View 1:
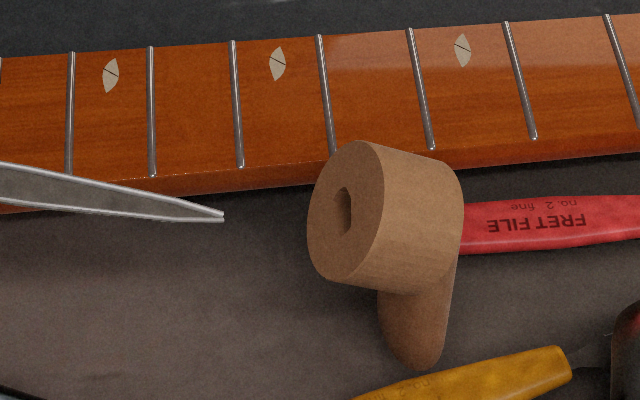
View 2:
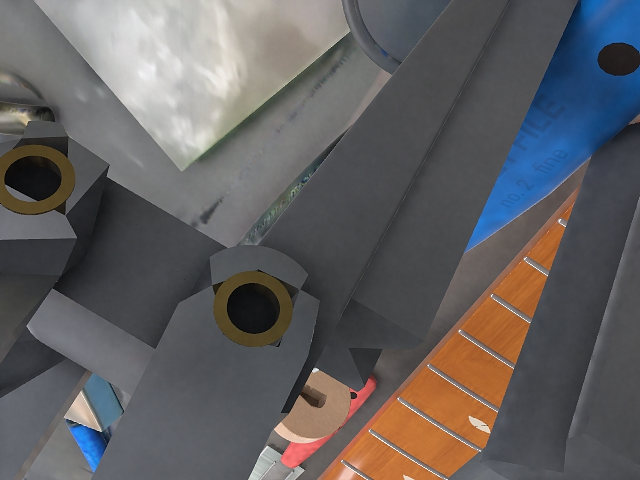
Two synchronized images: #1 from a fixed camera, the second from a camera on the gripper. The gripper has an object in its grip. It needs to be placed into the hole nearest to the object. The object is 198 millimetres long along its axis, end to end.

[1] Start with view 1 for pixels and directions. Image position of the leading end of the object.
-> (223, 217)
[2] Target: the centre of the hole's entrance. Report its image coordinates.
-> (343, 209)
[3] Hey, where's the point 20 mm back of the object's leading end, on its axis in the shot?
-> (137, 202)
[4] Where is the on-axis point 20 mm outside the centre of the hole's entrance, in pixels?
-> (270, 193)
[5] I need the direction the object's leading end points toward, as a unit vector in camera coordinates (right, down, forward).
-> [0.87, 0.16, 0.46]
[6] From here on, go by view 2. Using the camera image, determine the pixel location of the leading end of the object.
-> (312, 370)
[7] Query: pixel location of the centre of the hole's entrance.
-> (312, 397)
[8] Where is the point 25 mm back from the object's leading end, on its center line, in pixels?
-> (328, 353)
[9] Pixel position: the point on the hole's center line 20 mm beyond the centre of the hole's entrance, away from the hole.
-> (322, 390)
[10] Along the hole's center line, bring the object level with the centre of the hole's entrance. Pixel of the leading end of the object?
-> (297, 383)
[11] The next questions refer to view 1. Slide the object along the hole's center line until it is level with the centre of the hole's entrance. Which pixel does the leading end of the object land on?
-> (345, 243)
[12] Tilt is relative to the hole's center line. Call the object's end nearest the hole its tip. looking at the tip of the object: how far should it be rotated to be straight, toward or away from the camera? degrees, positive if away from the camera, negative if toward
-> +2°
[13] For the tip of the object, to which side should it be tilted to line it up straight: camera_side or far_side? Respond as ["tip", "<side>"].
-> ["tip", "far_side"]
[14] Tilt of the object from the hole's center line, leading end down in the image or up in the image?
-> Up
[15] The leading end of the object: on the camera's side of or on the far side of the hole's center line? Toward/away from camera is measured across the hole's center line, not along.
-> Camera's side
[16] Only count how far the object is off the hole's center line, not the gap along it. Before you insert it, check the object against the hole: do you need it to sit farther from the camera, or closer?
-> Farther
